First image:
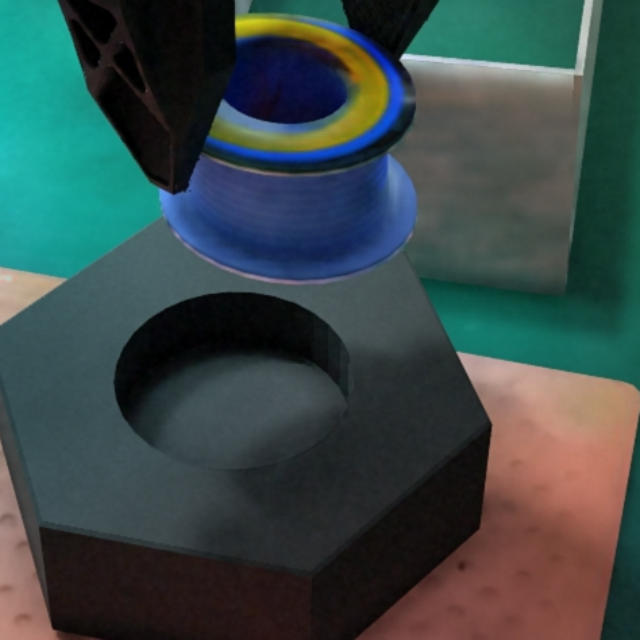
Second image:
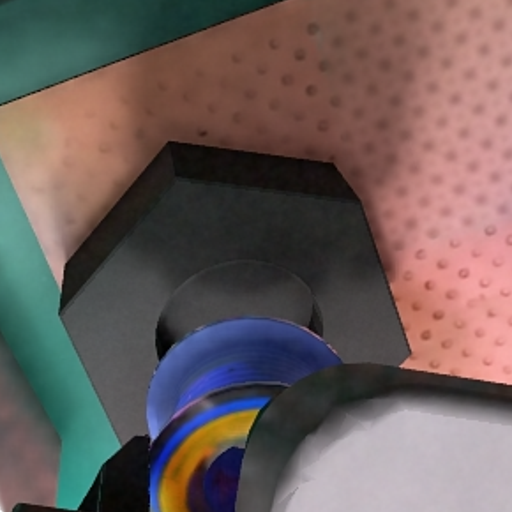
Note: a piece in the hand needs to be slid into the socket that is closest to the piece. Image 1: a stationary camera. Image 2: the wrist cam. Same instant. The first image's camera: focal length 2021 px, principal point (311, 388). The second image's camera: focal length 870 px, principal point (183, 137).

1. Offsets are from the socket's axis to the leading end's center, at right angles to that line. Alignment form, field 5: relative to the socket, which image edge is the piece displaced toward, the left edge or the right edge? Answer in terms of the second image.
Left edge
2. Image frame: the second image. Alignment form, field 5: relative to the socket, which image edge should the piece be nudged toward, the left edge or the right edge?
Right edge
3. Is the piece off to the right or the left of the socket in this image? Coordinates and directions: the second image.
The left
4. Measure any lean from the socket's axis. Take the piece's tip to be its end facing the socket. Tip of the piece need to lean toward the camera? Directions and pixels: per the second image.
Yes
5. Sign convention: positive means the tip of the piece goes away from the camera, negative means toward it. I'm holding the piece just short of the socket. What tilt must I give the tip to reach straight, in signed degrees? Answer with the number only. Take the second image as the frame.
-2
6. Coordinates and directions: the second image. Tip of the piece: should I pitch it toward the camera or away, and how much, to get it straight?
Toward, 2°
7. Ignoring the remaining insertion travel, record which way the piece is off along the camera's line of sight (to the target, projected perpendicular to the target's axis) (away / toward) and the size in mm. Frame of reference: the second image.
Toward, 9.5 mm
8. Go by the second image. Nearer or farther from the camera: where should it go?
farther
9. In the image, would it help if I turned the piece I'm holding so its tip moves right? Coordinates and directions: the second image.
No
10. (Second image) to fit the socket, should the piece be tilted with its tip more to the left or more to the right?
left
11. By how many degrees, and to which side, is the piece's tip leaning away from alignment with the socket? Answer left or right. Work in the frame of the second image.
7 degrees, right
